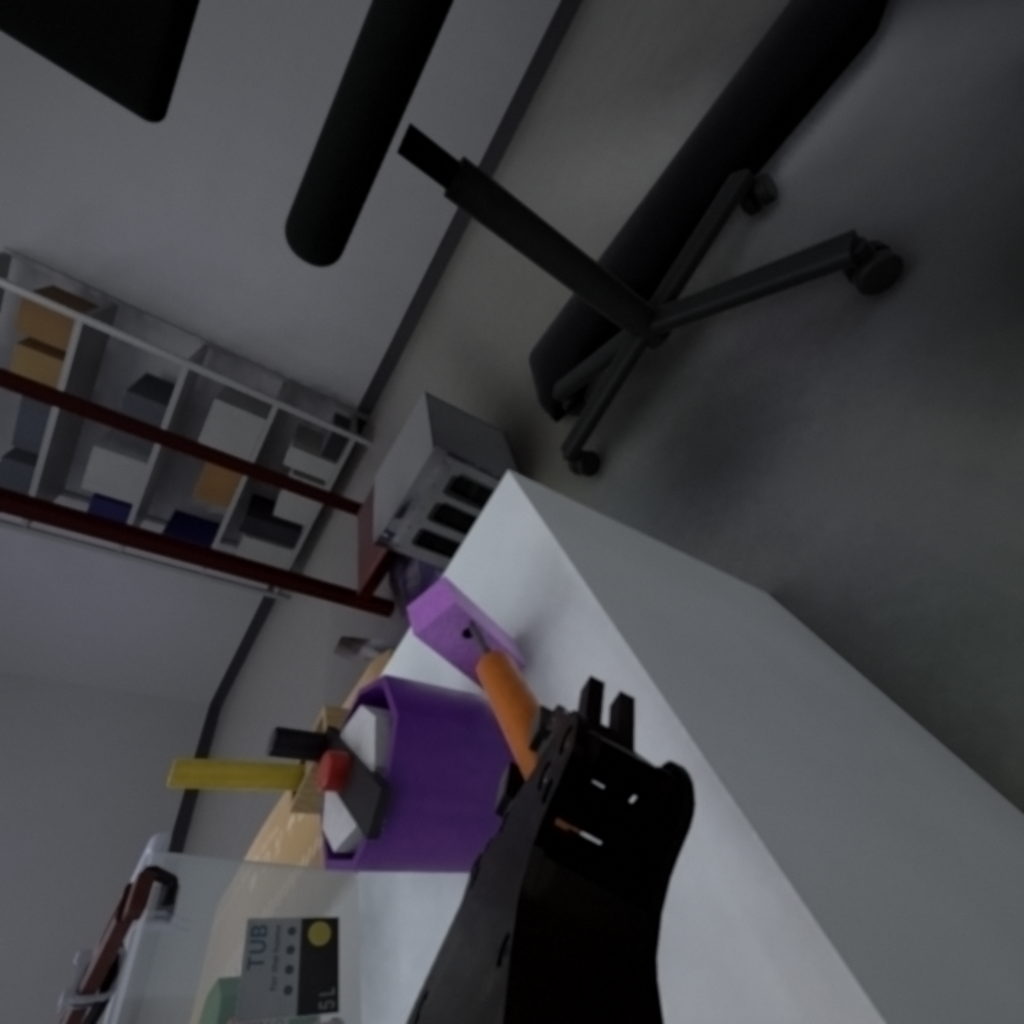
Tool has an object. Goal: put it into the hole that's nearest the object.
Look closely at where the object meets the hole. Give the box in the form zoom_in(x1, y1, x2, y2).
zoom_in(410, 570, 510, 670)
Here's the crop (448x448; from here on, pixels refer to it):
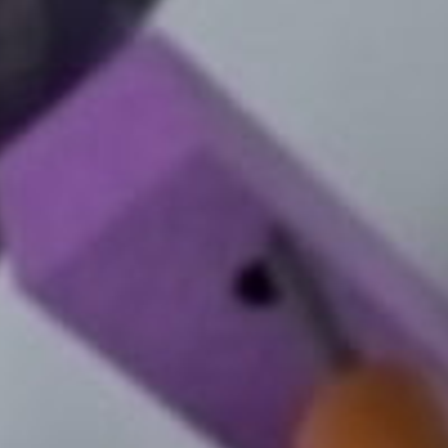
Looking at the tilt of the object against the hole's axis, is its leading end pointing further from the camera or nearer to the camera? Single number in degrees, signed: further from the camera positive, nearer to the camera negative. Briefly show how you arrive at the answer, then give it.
If it were straight, the object would be seen about 40° from end-on
It's seen about 29° from end-on
Its back end leans 40 - 29 = 11° nearer to the camera, so its leading end points further from the camera
Final answer: 11
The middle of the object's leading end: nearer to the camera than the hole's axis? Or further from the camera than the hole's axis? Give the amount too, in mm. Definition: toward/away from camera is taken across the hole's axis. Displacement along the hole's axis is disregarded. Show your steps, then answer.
Leading end at (273, 233), hole at (264, 282)
Gap along the axis ≈ 1.6 mm
Pushed straight in, it lands at (270, 225)
Its miss has a component of 50.1 px nearer to the camera
Scale that way ≈ 6.45 px/mm
Offset = 50.1 / 6.45 = 7.8 mm
Final answer: nearer, 7.8 mm
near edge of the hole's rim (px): (255, 260)
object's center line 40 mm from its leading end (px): (363, 404)
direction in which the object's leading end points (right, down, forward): [-0.31, -0.23, 0.92]
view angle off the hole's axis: 41°
